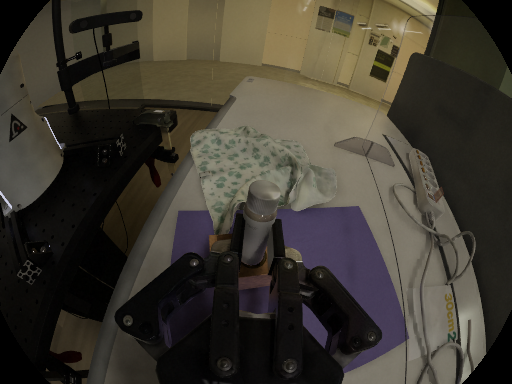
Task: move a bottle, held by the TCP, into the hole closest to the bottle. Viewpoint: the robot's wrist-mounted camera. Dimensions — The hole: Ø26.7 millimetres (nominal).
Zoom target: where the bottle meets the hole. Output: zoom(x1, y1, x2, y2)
zoom(190, 140, 340, 290)
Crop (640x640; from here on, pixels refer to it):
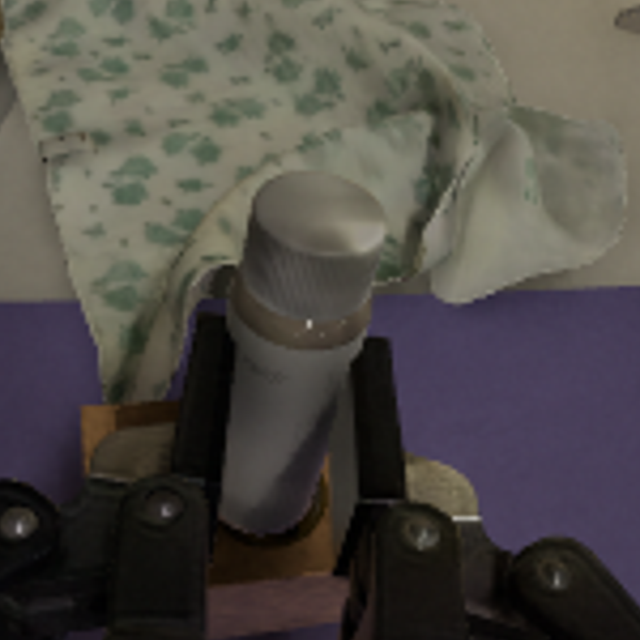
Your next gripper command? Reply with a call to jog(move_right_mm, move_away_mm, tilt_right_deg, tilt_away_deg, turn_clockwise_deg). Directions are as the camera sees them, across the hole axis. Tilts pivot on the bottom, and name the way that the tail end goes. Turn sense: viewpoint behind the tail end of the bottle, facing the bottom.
jog(2.1, 8.8, 1, -9, 0)
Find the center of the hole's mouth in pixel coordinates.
[266, 491]
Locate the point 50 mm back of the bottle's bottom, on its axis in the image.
[293, 335]
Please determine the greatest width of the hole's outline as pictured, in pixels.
111 px
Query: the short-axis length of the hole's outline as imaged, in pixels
99 px
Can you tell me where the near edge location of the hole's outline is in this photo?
[253, 540]
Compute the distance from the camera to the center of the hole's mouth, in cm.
20.3 cm
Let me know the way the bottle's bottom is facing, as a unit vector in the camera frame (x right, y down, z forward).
[-0.14, 0.77, 0.62]
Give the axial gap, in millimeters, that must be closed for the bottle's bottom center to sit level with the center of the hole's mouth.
Unclear at this size: about 16 to 37 mm. A closer look would help.
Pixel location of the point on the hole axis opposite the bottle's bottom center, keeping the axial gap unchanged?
[275, 458]
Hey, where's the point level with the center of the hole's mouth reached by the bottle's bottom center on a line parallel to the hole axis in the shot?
[249, 521]
